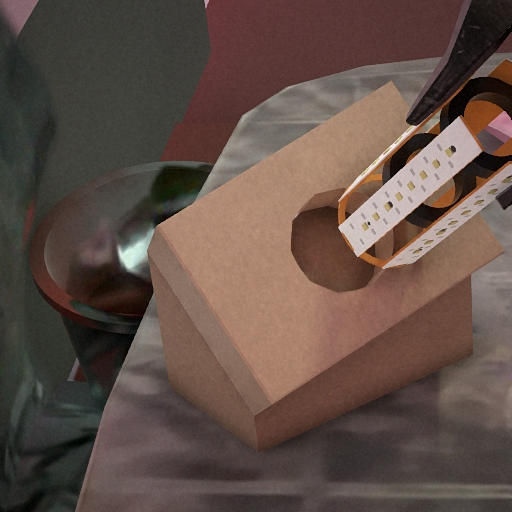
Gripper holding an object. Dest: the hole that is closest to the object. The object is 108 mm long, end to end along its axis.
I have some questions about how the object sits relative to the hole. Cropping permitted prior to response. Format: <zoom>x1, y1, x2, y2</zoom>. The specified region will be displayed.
<zoom>202, 70, 512, 380</zoom>
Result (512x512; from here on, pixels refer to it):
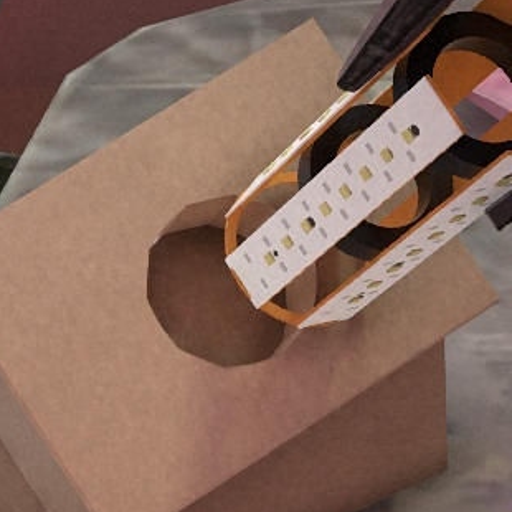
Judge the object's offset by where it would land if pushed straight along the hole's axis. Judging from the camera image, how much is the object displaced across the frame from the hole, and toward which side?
15 mm toward the right
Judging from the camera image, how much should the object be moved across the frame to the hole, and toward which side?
15 mm toward the left
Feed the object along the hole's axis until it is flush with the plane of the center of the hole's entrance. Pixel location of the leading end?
(293, 256)
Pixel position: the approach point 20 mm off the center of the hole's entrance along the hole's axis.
(247, 265)
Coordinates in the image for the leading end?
(299, 249)
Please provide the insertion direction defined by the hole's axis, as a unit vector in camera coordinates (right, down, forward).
[-0.13, 0.17, 0.98]
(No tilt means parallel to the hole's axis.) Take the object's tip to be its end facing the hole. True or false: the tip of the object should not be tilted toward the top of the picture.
False
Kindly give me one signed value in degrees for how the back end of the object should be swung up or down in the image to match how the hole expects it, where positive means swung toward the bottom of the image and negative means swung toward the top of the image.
+10°
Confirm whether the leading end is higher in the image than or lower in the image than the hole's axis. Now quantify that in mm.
Higher, 6 mm
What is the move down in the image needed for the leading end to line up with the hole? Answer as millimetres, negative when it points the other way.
6
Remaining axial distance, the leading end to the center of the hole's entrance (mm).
Hard to tell when looking along the axis: about 0 to 58 mm. A side view would help.
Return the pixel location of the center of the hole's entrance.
(231, 280)
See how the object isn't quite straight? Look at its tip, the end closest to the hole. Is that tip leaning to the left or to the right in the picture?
Left
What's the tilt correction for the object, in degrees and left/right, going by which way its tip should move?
12° right
